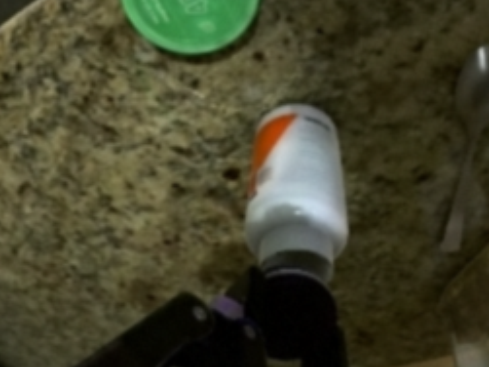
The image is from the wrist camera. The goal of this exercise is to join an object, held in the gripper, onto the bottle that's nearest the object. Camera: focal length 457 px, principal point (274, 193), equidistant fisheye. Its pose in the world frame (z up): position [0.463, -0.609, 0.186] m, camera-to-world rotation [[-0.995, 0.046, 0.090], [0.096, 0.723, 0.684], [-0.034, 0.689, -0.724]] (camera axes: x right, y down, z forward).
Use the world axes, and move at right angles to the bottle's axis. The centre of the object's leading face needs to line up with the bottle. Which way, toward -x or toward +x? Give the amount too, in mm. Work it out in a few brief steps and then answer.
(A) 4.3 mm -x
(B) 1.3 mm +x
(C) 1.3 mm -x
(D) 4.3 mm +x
Move to the right ≈ 4.3 mm, along [-1.00, 0.08, 0.00]
Move away from the viewer ≈ 0.0 mm, along [0.08, 1.00, 0.00]
x: 4.3 × -1.0 + 0.0 × 0.08 = -4.3 mm
So: A
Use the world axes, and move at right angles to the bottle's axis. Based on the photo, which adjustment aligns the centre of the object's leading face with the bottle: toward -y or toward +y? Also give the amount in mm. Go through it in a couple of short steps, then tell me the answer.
Move to the right ≈ 4.3 mm, along [-1.00, 0.08, 0.00]
Move away from the viewer ≈ 0.0 mm, along [0.08, 1.00, 0.00]
y: 4.3 × 0.08 + 0.0 × 1.0 = 0.3 mm
So: +y, 0.3 mm
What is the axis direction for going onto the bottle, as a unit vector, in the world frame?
[0.00, 0.00, -1.00]
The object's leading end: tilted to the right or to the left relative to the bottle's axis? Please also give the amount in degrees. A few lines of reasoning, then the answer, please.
Leading end at (285, 305)
10 mm back along its center line: (288, 317)
If it were straight, that would be at (285, 325)
The difference has a component of 3.3 px to the right
At about 2.42 px/mm, that's 3.3 / 2.42 = 1.4 mm
Its back end leans asin(1.4 / 10) = 8° that way, so its leading end points to the left
So: left, 8 deg
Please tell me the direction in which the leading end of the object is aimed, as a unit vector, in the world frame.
[0.17, 0.47, -0.87]
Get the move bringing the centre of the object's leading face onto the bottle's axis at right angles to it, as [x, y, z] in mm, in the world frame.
[-4.3, 0.3, 0.0]
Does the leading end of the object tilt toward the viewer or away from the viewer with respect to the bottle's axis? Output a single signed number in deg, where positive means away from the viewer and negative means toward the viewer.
29
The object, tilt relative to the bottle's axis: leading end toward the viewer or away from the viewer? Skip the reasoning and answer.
away
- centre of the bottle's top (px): (296, 272)
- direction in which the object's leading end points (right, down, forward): [-0.10, -0.25, 0.96]
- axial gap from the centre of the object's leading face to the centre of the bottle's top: 17.7 mm
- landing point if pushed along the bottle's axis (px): (286, 272)
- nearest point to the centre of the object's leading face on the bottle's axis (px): (295, 305)
